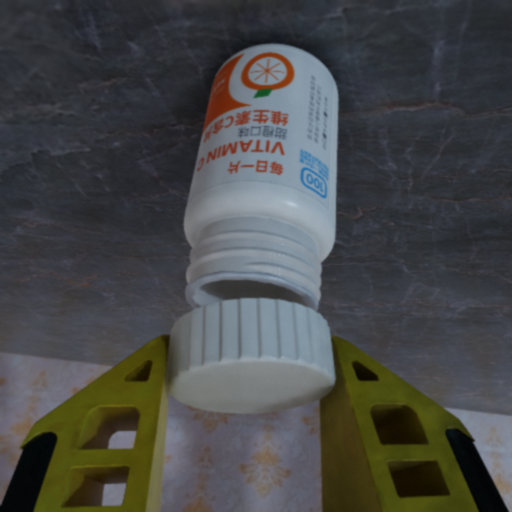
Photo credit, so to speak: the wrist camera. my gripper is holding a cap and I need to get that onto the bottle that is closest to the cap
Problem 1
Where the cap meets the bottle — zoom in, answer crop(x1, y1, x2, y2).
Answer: crop(100, 180, 370, 450)
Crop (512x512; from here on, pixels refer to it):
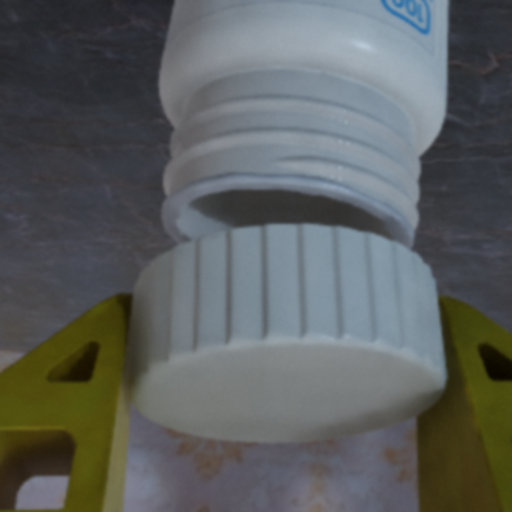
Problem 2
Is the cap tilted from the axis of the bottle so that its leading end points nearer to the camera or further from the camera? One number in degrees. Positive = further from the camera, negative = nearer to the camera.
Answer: 7
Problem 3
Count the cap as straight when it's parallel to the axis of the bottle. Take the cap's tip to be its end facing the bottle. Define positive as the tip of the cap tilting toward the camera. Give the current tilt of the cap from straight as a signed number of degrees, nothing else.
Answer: -7
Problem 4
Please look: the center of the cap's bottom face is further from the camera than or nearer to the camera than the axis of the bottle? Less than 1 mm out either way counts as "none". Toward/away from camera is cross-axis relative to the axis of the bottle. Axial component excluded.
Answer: further
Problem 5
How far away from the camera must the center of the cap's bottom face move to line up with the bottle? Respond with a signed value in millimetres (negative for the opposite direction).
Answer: -2.7
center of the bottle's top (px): [285, 236]
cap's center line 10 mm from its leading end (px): [287, 365]
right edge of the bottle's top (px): [413, 251]
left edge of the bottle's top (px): [158, 222]
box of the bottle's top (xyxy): [160, 181, 414, 280]
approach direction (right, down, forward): [0.10, -0.88, 0.47]
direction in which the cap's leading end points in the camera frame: [-0.03, -0.83, 0.56]
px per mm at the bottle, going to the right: 7.1
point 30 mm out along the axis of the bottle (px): [259, 459]
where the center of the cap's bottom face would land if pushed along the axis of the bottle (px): [290, 244]
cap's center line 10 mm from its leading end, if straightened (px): [277, 367]
